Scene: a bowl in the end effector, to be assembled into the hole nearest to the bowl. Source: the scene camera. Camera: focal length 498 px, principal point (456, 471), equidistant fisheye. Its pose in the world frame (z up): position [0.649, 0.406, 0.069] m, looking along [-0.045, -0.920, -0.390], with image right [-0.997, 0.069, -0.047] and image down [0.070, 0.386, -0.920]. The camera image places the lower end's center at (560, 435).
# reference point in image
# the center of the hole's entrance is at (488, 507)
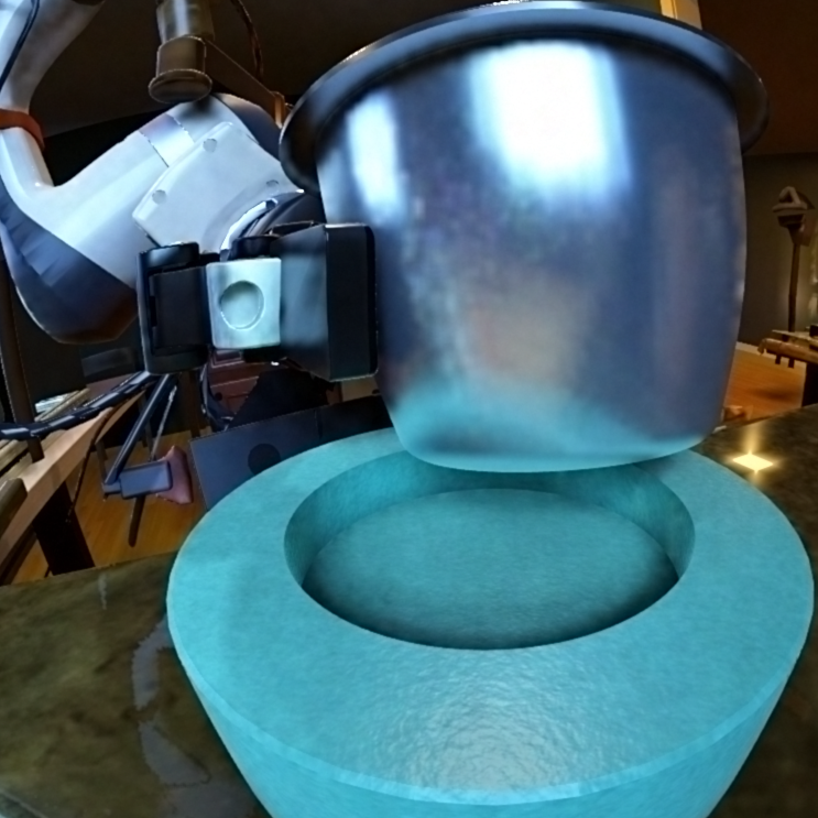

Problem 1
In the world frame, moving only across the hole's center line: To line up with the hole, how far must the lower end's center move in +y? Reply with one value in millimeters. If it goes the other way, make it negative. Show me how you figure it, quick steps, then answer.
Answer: Move right ≈ -12.6 mm, along [-0.98, 0.20, 0.00]
Move away from the camera ≈ -17.7 mm, along [-0.20, -0.98, 0.00]
y: -12.6 × 0.2 + -17.7 × -0.98 = 14.8 mm
Answer: 14.8

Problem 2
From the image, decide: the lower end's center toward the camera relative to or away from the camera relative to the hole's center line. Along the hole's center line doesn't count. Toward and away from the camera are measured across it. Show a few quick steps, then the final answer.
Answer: Lower end at (560, 435), hole at (488, 507)
Gap along the axis ≈ 6.6 mm
Pushed straight in, it lands at (559, 467)
Its miss has a component of 41.2 px away from the camera
Scale that way ≈ 2.33 px/mm
Offset = 41.2 / 2.33 = 17.7 mm
Answer: Away

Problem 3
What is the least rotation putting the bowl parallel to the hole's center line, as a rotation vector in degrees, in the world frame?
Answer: [-9, -3, 0]

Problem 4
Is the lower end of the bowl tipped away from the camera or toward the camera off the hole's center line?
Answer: Toward

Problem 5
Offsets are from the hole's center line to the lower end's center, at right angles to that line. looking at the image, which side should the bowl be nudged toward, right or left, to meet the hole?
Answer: left

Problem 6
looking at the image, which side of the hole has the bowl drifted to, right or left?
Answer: right

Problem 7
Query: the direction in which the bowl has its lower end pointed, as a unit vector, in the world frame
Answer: [-0.06, 0.16, -0.99]

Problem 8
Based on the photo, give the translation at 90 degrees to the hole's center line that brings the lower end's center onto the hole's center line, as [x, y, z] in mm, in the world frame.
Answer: [16.0, 14.8, 0.0]

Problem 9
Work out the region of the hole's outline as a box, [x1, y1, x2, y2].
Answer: [283, 439, 695, 648]

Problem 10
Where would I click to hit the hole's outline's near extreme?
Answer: (463, 649)

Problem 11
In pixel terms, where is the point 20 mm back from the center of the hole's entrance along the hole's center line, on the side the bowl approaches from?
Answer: (485, 388)
